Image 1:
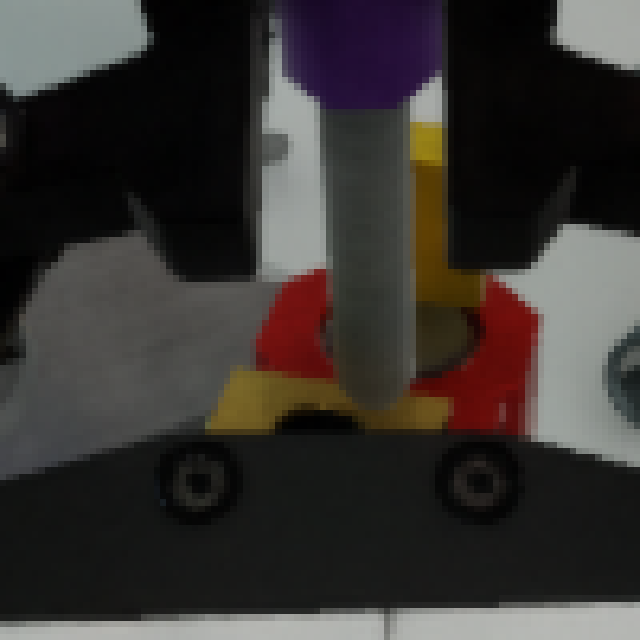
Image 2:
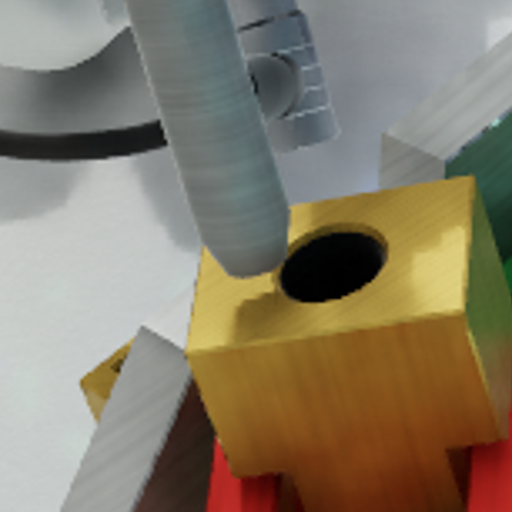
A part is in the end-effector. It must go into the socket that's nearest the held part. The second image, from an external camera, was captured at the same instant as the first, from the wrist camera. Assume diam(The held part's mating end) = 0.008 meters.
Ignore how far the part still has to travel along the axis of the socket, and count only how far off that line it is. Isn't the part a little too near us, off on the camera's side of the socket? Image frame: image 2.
Yes
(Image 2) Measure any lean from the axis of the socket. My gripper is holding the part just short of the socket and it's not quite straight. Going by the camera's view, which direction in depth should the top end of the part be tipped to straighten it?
Toward the camera
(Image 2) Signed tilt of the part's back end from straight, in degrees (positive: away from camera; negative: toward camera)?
+20°
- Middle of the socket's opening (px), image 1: (320, 435)
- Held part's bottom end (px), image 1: (375, 392)
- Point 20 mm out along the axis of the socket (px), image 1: (318, 275)
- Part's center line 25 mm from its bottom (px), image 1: (369, 248)
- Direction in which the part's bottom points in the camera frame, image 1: [0.02, 0.62, 0.79]
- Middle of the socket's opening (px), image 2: (329, 263)
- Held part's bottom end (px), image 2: (258, 267)
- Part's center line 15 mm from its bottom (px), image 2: (206, 101)
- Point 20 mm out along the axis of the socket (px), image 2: (265, 79)
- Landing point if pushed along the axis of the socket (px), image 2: (270, 300)
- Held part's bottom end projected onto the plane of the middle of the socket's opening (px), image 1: (375, 420)
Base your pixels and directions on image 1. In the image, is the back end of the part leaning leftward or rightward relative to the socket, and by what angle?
Leftward, 2°
